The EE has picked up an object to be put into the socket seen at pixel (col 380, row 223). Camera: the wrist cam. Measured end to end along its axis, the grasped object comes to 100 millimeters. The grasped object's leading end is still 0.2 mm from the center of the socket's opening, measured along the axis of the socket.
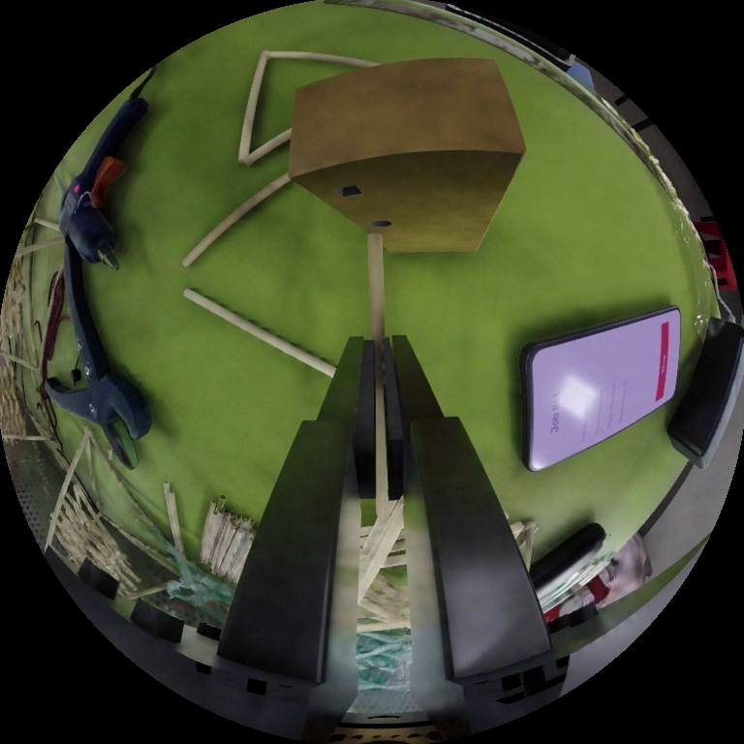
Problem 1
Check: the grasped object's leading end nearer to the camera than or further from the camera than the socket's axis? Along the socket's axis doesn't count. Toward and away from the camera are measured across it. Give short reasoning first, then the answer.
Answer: Leading end at (374,234), socket at (380,223)
Gap along the axis ≈ 0.2 mm
Pushed straight in, it lands at (374,233)
Its miss has a component of 9.5 px further from the camera
Scale that way ≈ 1.0 px/mm
Offset = 9.5 / 1.0 = 9.5 mm
=> further

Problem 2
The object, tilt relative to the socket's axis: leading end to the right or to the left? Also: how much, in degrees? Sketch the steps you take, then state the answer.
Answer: Leading end at (374,234)
50 mm back along its center line: (379,399)
If it were straight, that would be at (380,397)
The difference has a component of 0.5 px to the left
At about 3.2 px/mm, that's 0.5 / 3.2 = 0.2 mm
Its back end leans asin(0.2 / 50) = 0° that way
=> 0°

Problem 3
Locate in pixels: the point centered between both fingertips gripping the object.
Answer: (378,360)

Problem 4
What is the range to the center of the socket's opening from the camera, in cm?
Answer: 7.0 cm

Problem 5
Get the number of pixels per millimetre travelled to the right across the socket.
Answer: 3.9

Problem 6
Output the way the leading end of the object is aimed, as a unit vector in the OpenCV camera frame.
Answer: [-0.03, -0.97, -0.23]
